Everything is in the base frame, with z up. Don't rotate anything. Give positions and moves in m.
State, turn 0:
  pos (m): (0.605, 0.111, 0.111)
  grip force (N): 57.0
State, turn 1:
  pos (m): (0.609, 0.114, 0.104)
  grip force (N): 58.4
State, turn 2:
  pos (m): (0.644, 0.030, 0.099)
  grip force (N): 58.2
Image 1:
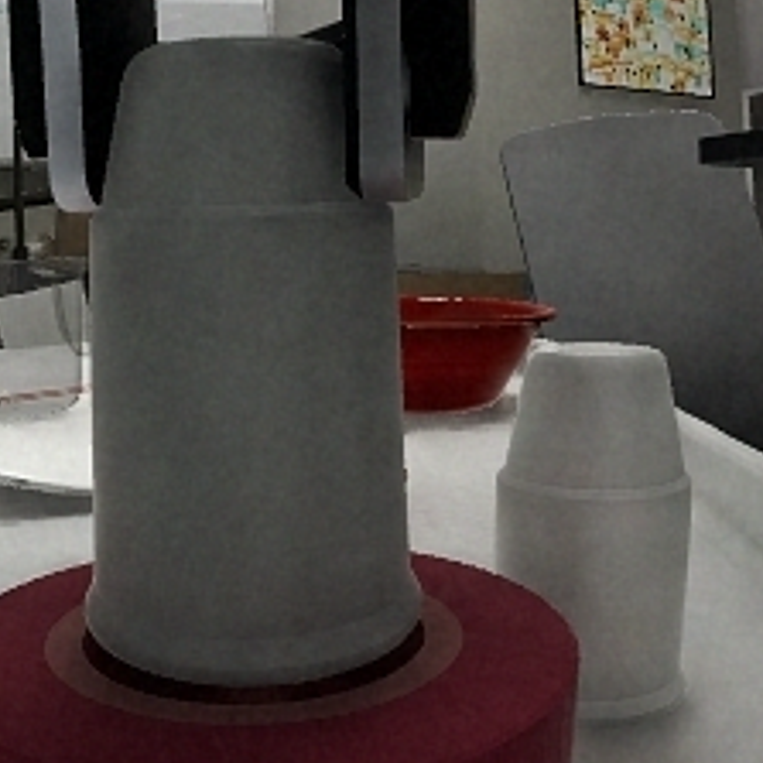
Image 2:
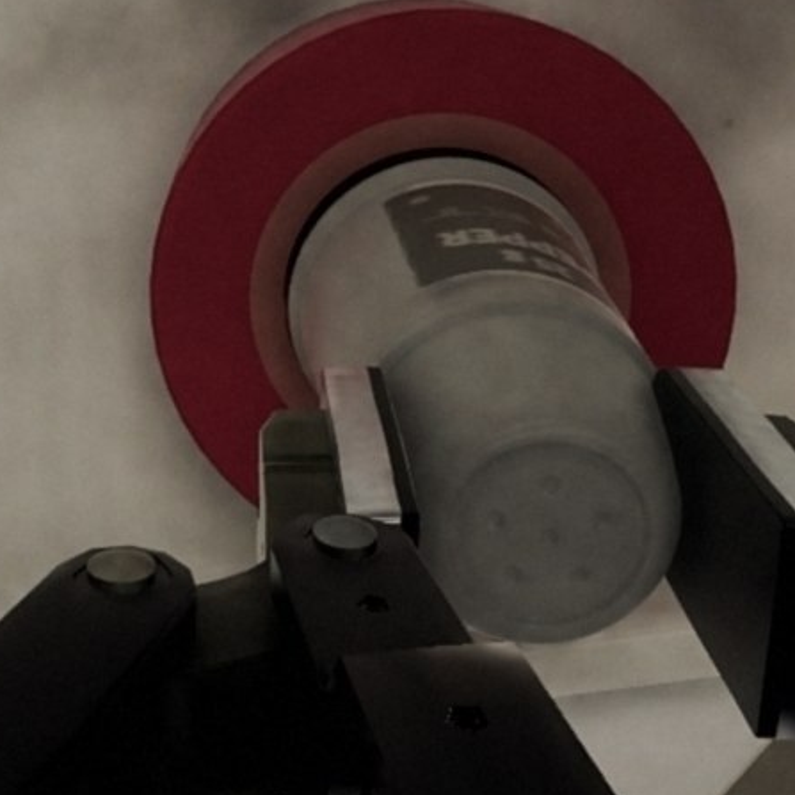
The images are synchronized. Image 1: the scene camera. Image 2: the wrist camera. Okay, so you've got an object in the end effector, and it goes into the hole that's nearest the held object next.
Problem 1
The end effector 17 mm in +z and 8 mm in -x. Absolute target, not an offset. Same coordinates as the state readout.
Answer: (0.636, 0.030, 0.116)
